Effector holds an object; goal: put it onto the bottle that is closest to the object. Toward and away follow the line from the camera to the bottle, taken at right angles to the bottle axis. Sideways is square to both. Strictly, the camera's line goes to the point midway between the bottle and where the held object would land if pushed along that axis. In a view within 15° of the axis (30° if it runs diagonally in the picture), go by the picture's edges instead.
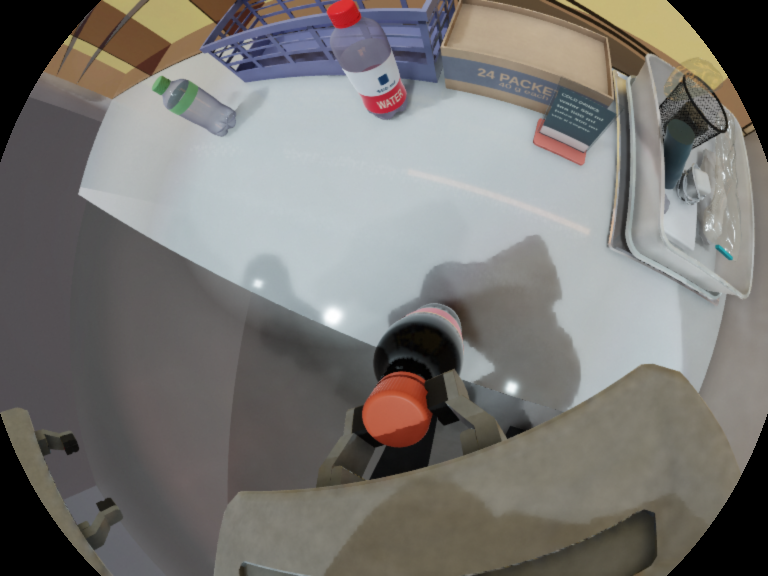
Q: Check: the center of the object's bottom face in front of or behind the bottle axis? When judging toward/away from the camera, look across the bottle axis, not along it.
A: behind
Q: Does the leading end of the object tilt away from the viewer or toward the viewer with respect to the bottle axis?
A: toward
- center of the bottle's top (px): (401, 391)
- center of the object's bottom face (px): (404, 399)
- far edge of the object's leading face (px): (392, 422)
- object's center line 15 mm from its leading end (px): (397, 414)
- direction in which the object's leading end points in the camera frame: [0.27, -0.07, 0.96]
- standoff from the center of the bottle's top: 2 mm
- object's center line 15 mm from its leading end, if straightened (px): (397, 412)
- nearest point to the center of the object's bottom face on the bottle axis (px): (401, 393)
